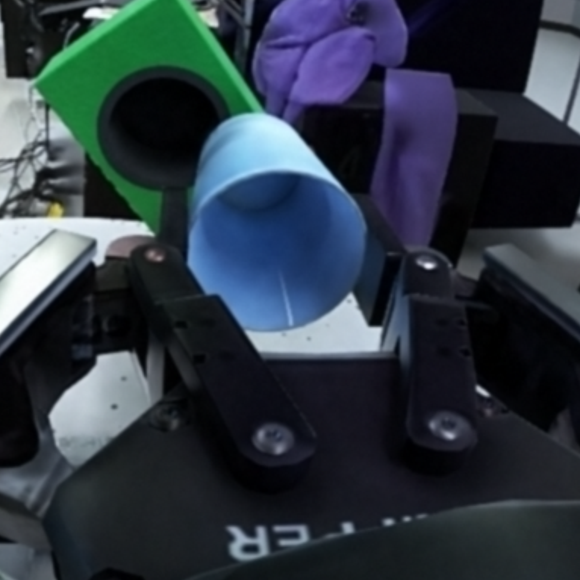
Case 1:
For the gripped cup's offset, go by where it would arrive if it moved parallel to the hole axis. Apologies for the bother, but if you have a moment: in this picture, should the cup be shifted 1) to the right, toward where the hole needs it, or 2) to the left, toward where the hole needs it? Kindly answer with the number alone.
2
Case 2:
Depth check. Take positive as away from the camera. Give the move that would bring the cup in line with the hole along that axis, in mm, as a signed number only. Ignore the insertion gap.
-4.9
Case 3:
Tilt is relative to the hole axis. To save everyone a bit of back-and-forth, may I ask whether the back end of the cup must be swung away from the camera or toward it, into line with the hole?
Away
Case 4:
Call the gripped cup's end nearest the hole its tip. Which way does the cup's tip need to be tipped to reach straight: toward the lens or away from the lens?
Toward the lens, by 4°.
